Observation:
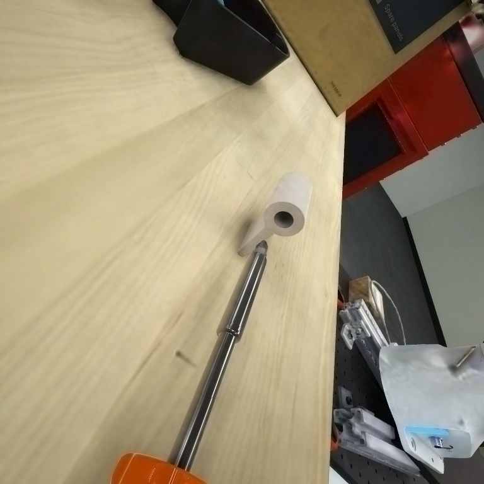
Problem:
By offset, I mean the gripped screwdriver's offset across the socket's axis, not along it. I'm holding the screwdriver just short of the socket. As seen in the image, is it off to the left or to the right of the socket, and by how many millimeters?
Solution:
To the left, 6.3 mm

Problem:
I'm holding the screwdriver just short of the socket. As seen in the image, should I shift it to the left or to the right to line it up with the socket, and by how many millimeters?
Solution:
To the right, 6.3 mm

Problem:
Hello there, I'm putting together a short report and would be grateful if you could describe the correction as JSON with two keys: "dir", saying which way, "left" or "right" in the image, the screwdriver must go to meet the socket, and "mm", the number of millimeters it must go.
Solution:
{"dir": "right", "mm": 6.3}
